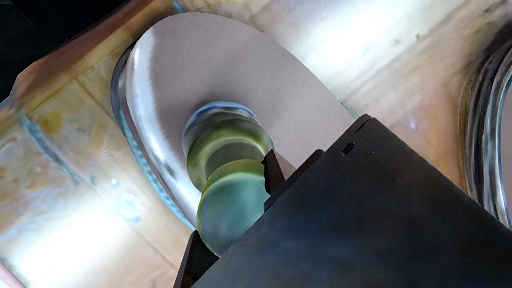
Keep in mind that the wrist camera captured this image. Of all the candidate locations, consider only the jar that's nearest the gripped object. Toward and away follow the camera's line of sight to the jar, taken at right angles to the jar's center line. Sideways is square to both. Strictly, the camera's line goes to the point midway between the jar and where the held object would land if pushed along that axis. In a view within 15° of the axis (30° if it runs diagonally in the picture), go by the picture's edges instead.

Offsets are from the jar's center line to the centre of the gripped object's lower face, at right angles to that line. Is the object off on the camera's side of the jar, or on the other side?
the other side
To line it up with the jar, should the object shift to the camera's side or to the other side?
the camera's side
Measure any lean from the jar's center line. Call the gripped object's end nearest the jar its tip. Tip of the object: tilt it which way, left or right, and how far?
12° to the left
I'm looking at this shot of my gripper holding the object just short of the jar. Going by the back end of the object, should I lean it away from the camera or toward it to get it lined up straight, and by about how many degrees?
Away from the camera, 8°
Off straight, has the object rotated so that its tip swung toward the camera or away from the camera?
Away from the camera
